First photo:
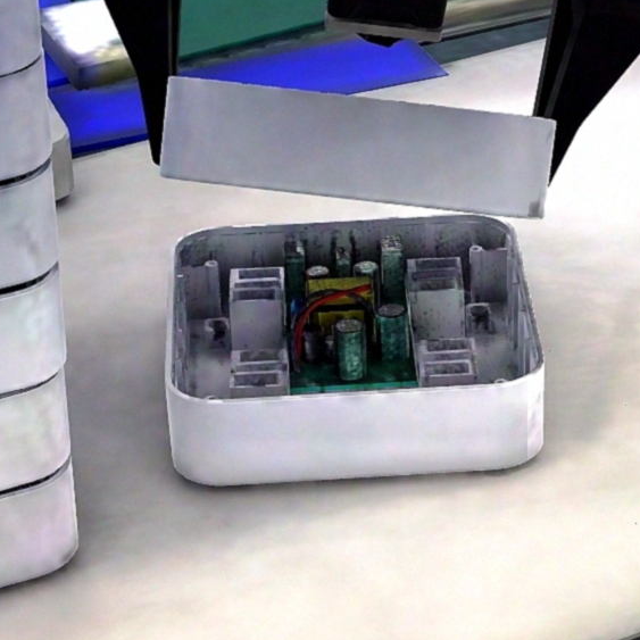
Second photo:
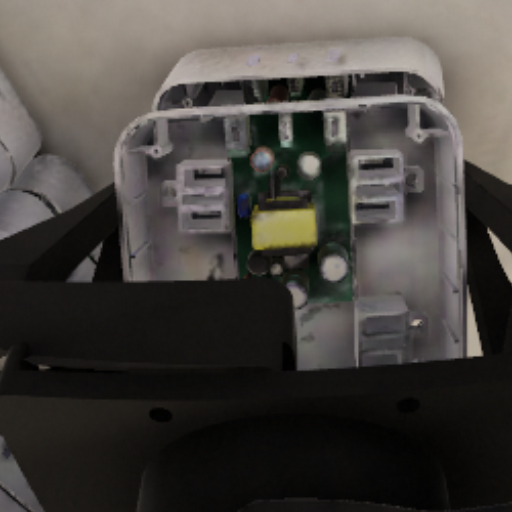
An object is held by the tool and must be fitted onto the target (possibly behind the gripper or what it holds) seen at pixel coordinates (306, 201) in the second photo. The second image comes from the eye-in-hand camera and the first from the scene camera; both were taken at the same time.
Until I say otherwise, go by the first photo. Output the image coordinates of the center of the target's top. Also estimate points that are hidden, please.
(349, 301)
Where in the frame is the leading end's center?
(347, 197)
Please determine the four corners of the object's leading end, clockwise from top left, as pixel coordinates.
(156, 177), (170, 175), (512, 214), (549, 221)
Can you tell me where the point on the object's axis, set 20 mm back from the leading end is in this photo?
(356, 118)
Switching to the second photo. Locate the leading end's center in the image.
(295, 257)
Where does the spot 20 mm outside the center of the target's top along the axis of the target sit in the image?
(297, 238)
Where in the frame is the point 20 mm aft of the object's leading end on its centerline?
(294, 275)
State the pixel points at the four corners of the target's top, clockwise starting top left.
(142, 80), (444, 62), (450, 303), (198, 303)
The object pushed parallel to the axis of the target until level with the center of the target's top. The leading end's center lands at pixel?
(308, 200)
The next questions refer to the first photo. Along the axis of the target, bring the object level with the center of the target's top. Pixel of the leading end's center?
(352, 301)
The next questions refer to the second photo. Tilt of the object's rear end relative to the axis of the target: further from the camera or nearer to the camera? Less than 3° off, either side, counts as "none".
Nearer
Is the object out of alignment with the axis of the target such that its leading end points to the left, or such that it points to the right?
Left
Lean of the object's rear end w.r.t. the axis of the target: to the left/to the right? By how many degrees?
Right, 2°
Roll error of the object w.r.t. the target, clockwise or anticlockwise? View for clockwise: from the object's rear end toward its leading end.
Clockwise
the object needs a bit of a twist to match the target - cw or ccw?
ccw
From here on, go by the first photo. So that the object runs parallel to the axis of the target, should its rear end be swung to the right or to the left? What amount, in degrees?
Left, 9°
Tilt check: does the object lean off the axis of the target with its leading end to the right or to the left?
Left
